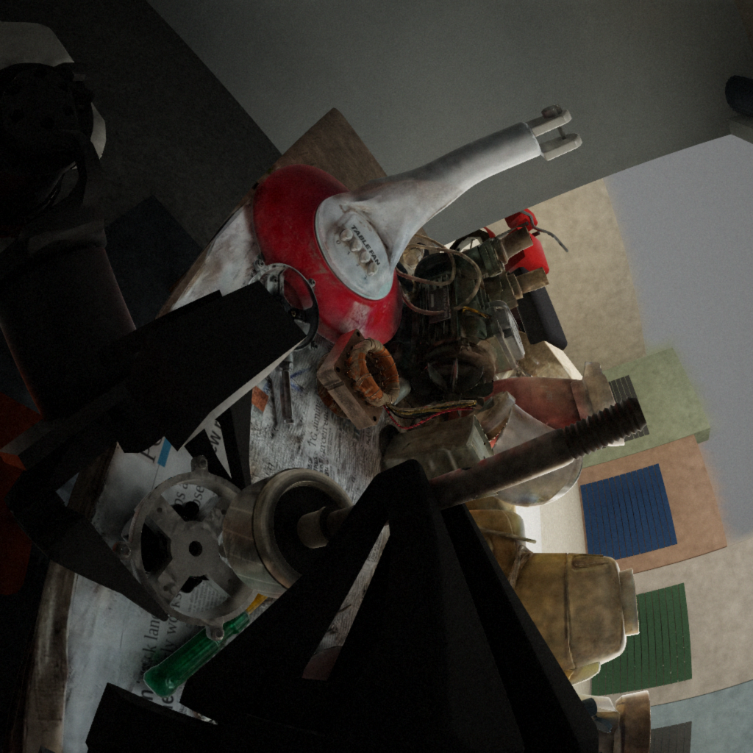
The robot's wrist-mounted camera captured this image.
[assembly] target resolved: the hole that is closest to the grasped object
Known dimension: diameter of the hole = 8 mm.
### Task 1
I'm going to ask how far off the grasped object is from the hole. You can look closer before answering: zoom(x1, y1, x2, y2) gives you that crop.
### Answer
zoom(180, 490, 280, 590)
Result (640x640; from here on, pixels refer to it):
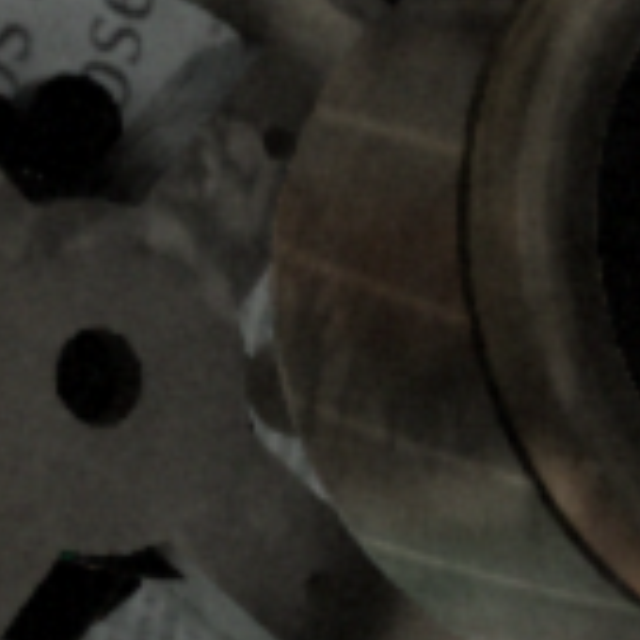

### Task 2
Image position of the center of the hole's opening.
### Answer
(99, 377)

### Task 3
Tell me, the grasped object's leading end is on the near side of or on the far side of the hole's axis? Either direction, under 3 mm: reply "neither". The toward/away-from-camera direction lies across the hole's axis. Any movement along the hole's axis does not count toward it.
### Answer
neither

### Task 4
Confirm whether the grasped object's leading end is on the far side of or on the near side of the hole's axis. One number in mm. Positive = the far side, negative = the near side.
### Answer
-0.3

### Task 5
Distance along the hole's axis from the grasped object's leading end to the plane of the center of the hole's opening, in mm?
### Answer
30.5 mm

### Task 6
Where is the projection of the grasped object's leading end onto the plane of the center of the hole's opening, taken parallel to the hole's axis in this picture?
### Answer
(96, 374)

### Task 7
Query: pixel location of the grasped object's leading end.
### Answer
(293, 386)

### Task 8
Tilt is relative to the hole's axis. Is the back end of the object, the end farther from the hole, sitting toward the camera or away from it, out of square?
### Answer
Toward the camera

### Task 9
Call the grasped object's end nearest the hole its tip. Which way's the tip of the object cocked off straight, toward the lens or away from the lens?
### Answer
Away

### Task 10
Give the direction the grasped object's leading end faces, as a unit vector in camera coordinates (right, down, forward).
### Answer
[-0.73, 0.43, 0.53]

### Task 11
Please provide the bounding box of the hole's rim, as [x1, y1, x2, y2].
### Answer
[56, 328, 141, 425]

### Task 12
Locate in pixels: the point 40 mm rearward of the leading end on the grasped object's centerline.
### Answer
(584, 324)
